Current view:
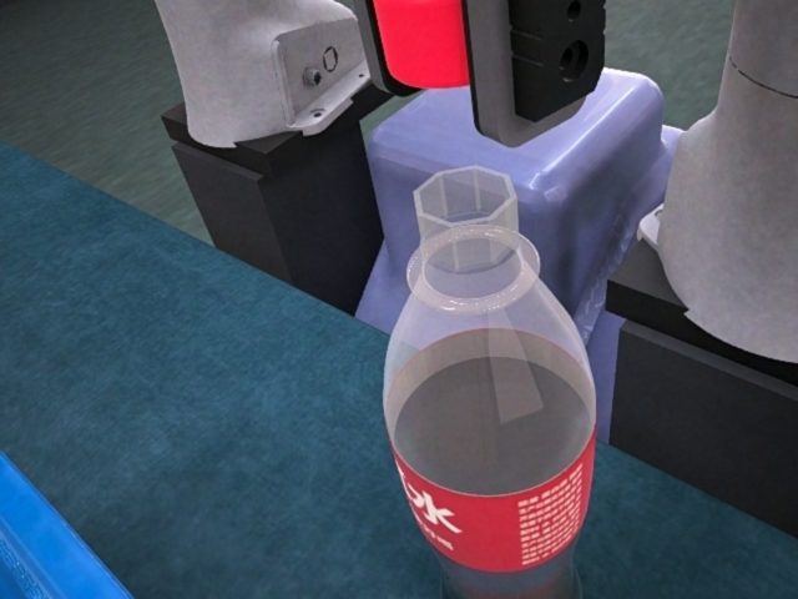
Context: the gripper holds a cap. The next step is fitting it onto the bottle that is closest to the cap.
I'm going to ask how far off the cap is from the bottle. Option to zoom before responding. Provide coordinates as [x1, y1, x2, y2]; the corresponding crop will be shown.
[310, 0, 620, 310]
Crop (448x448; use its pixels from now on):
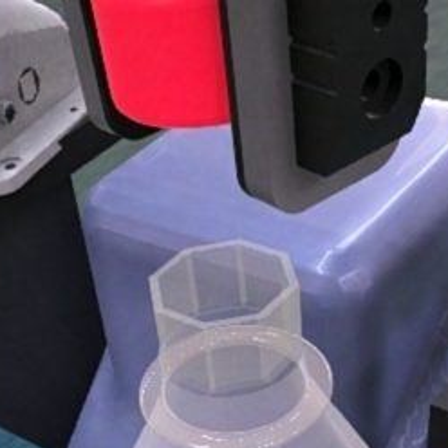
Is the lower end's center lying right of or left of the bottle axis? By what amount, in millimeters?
right, 3 mm
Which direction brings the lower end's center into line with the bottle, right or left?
left
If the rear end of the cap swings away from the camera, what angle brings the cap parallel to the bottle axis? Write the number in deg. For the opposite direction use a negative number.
-3
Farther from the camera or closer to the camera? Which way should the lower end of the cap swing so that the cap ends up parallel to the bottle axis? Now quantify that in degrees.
farther, 3°
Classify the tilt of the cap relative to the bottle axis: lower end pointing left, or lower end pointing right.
right
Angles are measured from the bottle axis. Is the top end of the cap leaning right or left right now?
Left
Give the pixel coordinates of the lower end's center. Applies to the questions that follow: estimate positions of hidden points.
(221, 84)
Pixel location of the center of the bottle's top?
(221, 281)
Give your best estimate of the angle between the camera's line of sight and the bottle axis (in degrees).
55°
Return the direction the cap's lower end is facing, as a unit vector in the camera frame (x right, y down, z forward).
[0.19, 0.75, 0.63]
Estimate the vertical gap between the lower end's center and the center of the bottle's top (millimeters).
31 mm
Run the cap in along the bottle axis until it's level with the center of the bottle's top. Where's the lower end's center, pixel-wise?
(239, 279)
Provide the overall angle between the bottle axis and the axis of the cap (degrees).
4°
